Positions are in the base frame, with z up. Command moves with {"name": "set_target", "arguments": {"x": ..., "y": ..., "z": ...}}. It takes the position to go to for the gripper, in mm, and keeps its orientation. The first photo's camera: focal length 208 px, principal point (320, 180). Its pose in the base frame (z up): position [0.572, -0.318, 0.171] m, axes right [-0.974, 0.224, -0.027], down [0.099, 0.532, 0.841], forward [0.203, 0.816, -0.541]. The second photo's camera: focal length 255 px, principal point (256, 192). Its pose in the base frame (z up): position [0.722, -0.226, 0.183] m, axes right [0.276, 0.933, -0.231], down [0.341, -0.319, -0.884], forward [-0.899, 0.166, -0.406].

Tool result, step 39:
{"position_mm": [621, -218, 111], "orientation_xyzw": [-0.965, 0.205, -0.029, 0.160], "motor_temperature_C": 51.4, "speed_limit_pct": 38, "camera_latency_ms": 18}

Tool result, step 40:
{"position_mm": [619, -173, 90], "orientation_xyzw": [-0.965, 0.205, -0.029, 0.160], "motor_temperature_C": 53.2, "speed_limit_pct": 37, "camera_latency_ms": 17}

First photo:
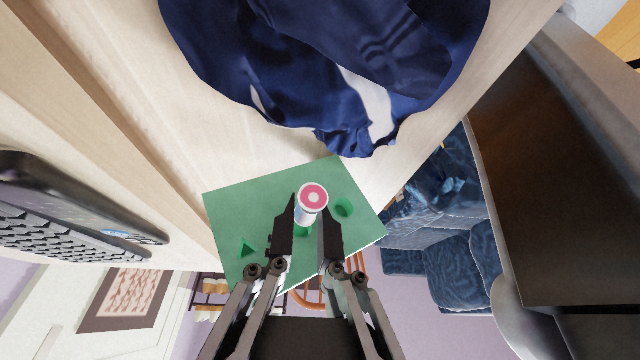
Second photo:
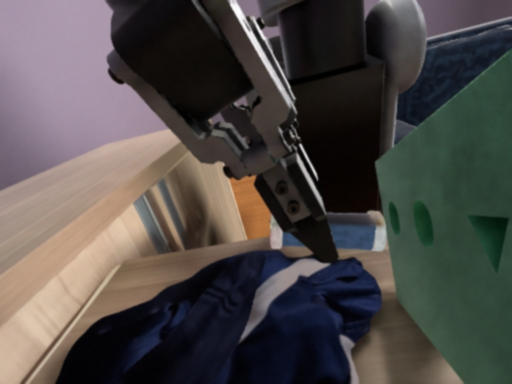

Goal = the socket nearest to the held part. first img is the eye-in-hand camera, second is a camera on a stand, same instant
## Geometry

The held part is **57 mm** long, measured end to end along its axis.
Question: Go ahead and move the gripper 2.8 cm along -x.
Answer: {"name": "set_target", "arguments": {"x": 591, "y": -173, "z": 90}}
